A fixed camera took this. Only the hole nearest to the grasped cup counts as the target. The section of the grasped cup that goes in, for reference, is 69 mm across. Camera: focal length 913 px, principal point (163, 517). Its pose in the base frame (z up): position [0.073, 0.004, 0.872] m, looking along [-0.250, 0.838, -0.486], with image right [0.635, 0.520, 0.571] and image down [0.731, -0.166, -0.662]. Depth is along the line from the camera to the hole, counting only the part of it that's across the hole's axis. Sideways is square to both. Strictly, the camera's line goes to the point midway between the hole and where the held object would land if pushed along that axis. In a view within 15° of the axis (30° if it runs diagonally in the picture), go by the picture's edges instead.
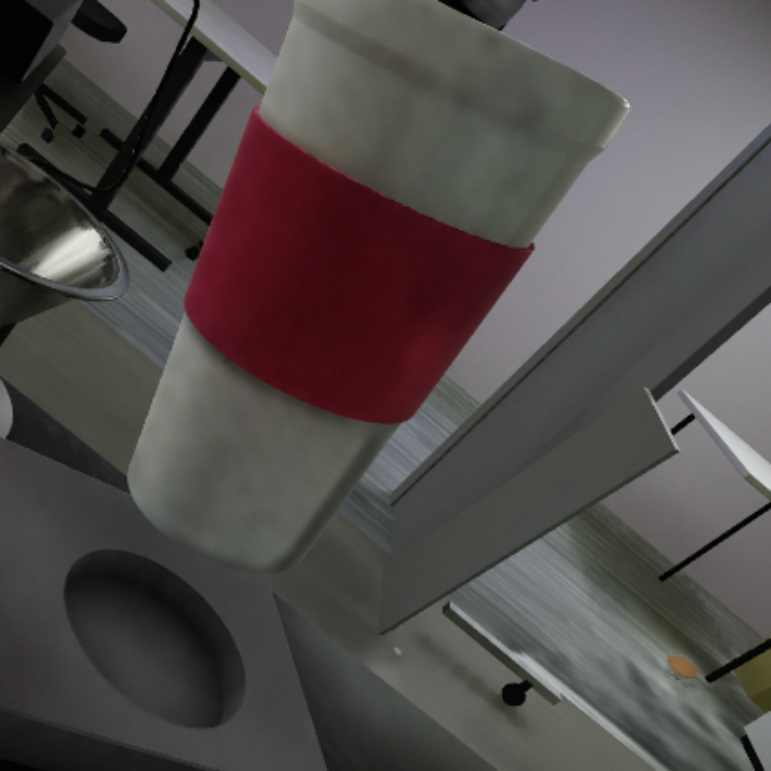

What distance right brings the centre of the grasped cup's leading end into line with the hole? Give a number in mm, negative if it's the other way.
13.9
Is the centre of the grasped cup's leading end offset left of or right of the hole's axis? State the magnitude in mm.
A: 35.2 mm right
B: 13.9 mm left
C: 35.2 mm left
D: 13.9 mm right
B
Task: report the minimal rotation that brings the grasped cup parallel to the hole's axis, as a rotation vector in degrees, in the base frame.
[-6, 11, 0]
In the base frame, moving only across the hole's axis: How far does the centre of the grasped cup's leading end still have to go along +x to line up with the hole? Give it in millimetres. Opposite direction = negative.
19.1
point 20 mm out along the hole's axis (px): (193, 596)
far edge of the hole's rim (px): (195, 590)
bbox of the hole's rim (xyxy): [64, 549, 245, 728]
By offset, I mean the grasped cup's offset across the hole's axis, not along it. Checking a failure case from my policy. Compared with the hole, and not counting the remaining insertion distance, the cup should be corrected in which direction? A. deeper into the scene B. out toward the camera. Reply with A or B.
B
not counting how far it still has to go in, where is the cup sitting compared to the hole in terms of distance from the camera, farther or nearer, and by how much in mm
farther, 25.4 mm
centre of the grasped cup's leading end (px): (216, 510)
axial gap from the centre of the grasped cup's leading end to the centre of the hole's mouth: 36.7 mm
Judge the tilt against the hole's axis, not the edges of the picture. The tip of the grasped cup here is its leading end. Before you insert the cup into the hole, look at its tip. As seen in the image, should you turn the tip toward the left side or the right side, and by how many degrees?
The left side, 12.2 degrees
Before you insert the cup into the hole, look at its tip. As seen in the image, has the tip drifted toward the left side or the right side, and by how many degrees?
The right side, 12.2 degrees
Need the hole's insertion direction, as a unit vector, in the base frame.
[0.00, 0.00, -1.00]
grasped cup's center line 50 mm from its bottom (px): (281, 388)
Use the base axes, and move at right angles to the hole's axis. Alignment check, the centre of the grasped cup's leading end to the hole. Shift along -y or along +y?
-y
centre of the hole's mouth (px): (158, 633)
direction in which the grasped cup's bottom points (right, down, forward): [-0.38, 0.77, 0.52]
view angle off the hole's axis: 55.4°
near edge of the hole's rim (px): (112, 686)
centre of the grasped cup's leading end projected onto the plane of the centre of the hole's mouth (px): (156, 577)
